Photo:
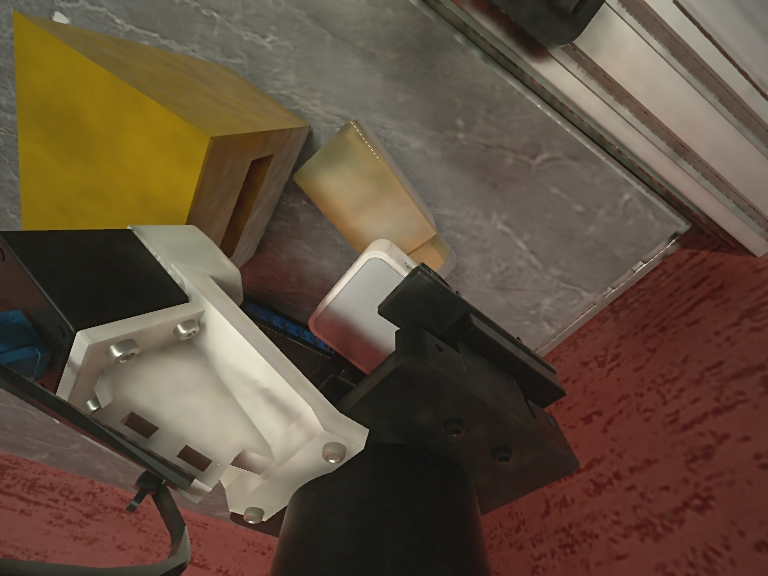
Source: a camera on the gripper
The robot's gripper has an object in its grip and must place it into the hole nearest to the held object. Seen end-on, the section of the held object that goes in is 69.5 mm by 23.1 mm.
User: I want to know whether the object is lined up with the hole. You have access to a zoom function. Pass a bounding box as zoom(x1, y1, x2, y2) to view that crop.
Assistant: zoom(160, 130, 440, 410)
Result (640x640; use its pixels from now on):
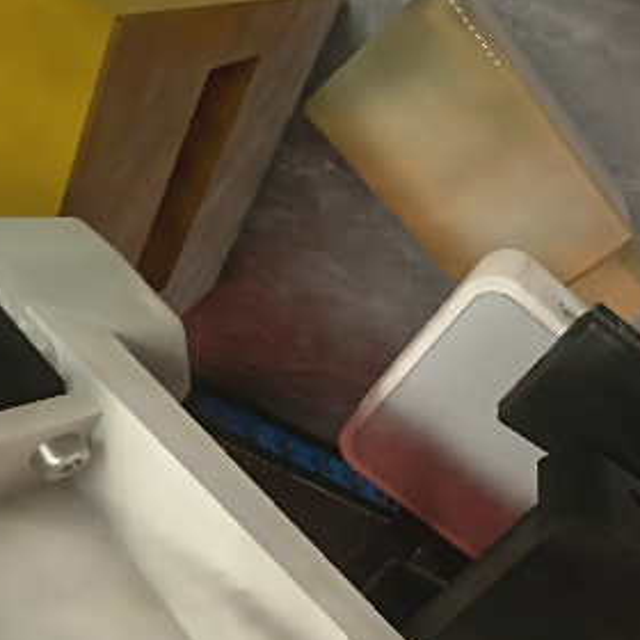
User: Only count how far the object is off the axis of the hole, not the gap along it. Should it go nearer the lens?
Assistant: No
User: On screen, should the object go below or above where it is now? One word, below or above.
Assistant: above
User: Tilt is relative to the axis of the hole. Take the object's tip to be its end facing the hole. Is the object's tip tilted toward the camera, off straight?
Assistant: No.
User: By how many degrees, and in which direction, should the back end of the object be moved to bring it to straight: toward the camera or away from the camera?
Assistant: 2°, away from the camera
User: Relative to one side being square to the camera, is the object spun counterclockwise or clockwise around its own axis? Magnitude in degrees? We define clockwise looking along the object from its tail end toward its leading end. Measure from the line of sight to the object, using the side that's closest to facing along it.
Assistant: Counterclockwise, 30 degrees
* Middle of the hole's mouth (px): (184, 197)
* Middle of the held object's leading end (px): (412, 344)
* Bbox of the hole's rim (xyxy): [112, 53, 262, 330]
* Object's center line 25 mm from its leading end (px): (487, 404)
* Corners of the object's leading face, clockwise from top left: (493, 245), (476, 273), (333, 439), (362, 398)
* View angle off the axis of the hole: 74 degrees
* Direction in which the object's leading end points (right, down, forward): [-0.76, -0.62, -0.18]
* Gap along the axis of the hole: 63.9 mm
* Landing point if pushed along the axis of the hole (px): (173, 203)
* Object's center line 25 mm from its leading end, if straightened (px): (494, 392)
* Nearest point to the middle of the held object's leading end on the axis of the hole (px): (416, 334)
